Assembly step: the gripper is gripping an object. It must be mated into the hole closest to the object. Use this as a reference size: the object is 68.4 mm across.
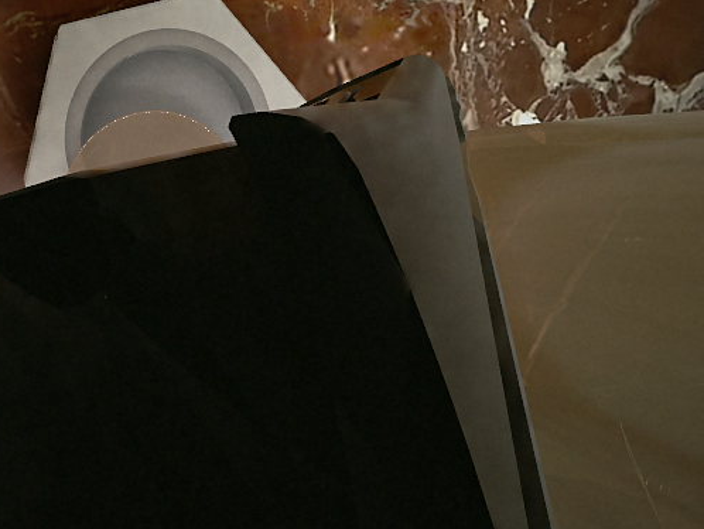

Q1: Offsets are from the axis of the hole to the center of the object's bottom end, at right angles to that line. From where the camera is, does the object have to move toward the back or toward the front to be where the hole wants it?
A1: back

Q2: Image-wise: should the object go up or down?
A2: Up

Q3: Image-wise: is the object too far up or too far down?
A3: Too far down

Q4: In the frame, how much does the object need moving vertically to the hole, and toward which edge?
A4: 24.4 mm, toward the top edge
